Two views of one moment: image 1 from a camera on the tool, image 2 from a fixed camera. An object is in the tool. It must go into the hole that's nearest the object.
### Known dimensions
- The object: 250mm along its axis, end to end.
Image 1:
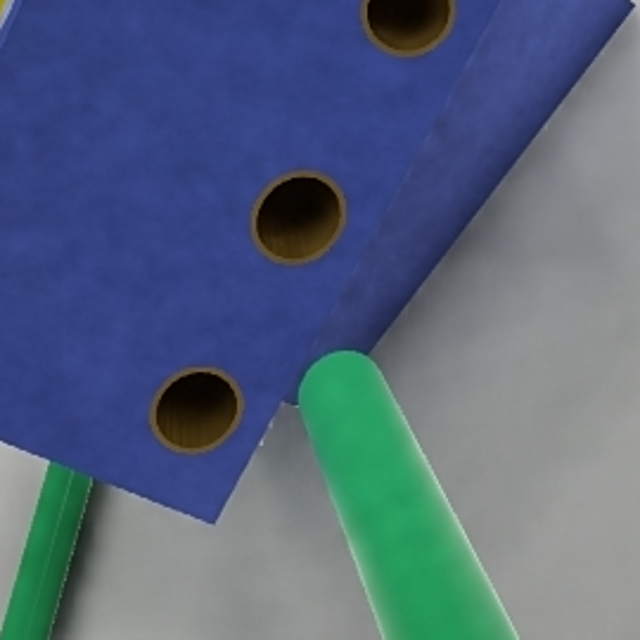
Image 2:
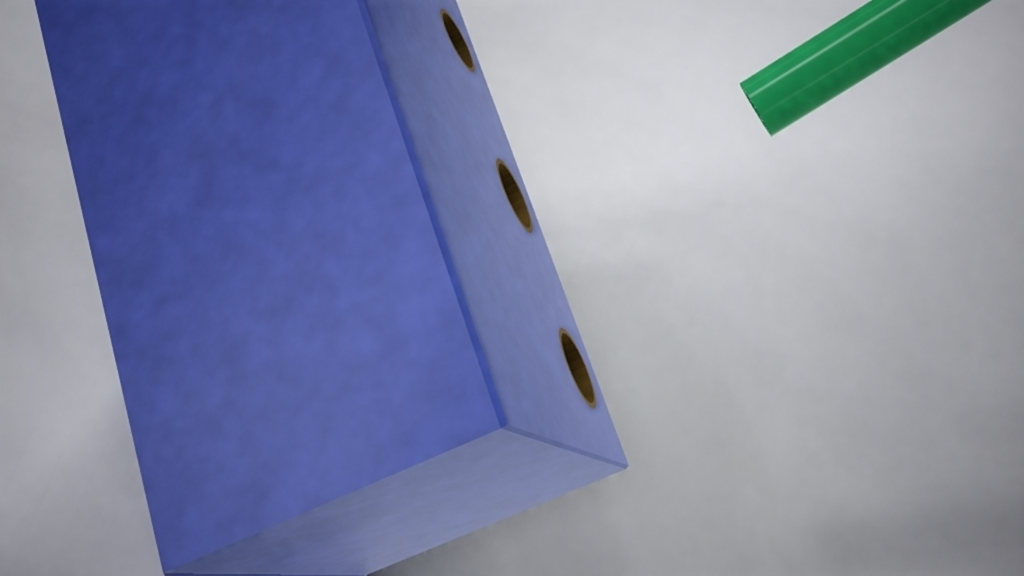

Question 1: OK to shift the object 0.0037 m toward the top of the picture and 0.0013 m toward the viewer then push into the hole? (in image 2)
No. Swing the object's back end 6 degrees toward the bottom of the picture and 2 degrees toward the viewer, pivoting on its leading end. Then make that move, and slide it straight in.
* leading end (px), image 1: [340, 393]
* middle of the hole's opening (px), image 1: [298, 218]
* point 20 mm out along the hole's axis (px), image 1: [314, 290]
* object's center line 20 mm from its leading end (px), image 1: [378, 485]
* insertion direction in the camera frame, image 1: [-0.07, -0.31, 0.95]
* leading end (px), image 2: [755, 110]
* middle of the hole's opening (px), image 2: [514, 195]
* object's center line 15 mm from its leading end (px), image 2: [853, 50]
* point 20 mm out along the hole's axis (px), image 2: [642, 134]
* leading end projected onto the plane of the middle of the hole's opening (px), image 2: [527, 218]
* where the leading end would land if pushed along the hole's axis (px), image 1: [308, 248]
